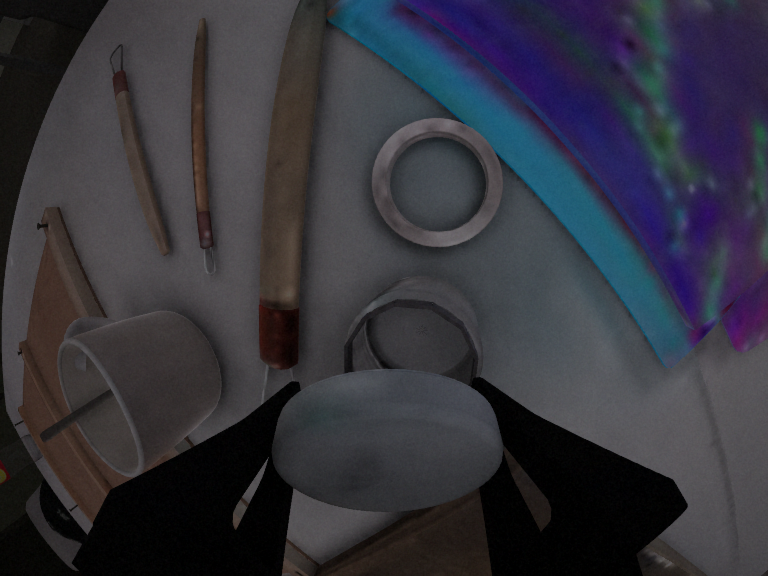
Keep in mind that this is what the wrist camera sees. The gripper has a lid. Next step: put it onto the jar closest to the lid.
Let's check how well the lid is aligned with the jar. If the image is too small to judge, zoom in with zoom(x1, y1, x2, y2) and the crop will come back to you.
zoom(170, 210, 520, 560)
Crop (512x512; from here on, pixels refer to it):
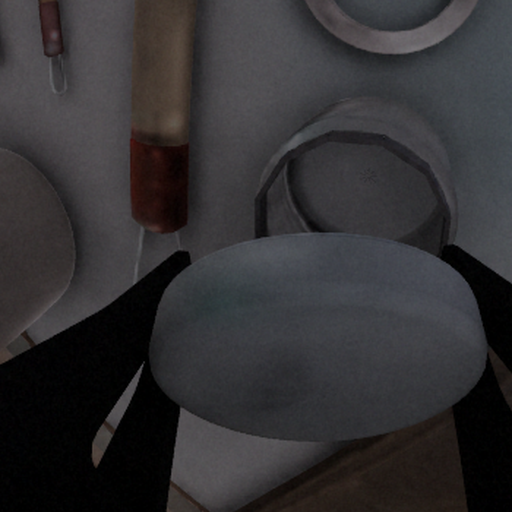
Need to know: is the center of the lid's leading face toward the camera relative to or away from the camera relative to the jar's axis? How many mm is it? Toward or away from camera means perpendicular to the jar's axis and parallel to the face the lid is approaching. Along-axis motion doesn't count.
away, 2.2 mm
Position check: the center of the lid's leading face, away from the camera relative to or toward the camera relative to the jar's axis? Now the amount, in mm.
away, 2.2 mm
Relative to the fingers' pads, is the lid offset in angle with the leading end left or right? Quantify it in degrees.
0°
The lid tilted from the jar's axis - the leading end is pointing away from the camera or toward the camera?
toward
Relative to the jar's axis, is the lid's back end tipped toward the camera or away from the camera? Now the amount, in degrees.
away, 19°
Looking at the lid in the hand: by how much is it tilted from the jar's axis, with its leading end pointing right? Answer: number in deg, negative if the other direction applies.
-16
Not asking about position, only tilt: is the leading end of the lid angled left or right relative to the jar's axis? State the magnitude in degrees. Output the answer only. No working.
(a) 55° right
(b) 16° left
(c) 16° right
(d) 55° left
b
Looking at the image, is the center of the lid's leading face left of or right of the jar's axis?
right
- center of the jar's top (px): [349, 233]
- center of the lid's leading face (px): [317, 340]
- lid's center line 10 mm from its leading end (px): [318, 386]
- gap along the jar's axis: 44.6 mm
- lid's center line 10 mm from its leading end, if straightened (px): [306, 373]
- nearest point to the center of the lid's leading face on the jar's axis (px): [316, 330]
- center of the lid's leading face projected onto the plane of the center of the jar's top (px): [350, 241]
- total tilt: 25°
